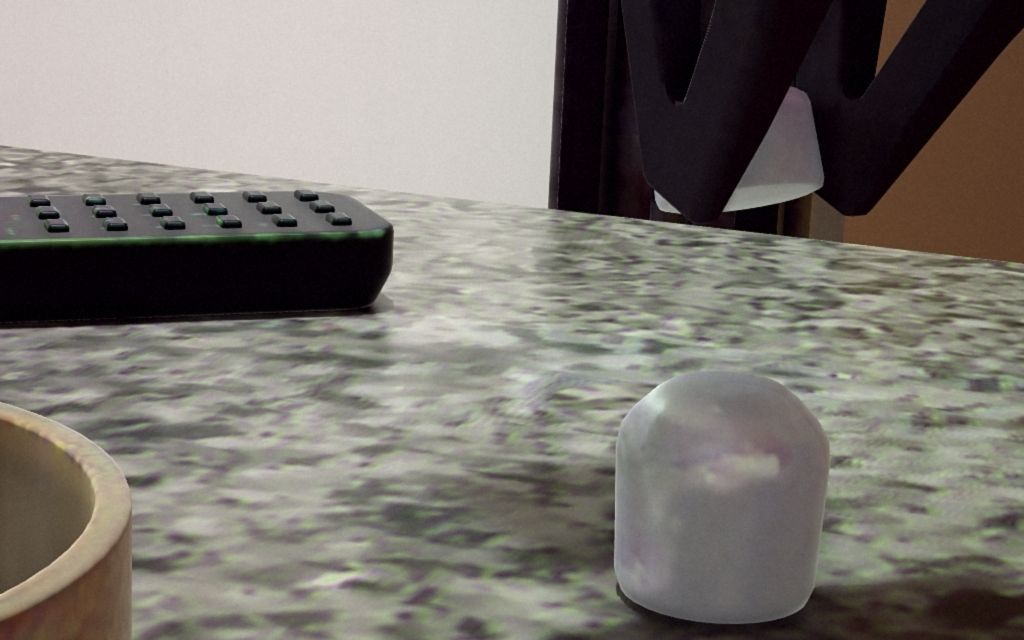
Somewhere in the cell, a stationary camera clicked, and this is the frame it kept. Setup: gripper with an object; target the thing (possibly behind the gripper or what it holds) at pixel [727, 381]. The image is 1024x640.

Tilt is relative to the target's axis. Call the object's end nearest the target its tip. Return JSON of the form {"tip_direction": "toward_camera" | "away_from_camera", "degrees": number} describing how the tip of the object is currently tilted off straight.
{"tip_direction": "toward_camera", "degrees": 18}

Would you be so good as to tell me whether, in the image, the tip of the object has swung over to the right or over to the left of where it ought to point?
It has swung 12° over to the right.
